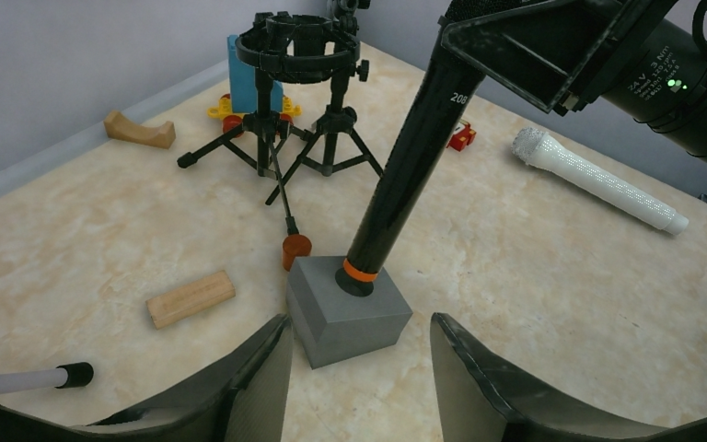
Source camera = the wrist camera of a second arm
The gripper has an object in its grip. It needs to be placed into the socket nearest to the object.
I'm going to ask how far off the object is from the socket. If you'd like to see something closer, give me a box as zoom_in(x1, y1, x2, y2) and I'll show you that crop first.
zoom_in(260, 140, 440, 320)
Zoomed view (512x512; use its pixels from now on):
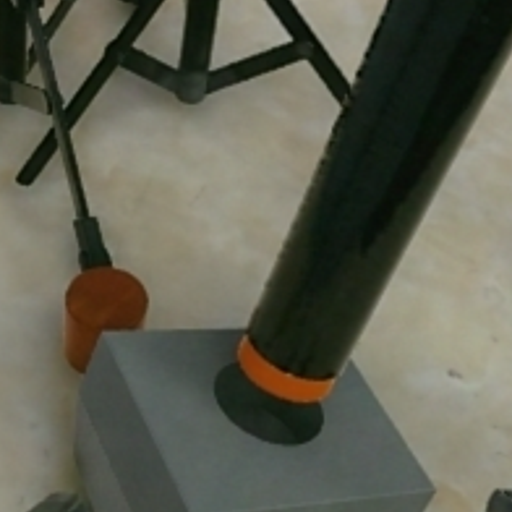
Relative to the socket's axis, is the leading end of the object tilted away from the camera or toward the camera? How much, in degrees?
4° toward
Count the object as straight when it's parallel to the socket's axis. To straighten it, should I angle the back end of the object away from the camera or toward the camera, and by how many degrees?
Toward the camera, 4 degrees
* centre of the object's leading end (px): [284, 370]
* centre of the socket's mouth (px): [269, 401]
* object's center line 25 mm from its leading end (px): [314, 307]
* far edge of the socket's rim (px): [285, 370]
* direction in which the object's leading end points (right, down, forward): [-0.36, 0.81, 0.47]
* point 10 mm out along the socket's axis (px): [280, 379]
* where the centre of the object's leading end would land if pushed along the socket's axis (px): [269, 398]
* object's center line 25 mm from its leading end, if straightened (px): [314, 310]
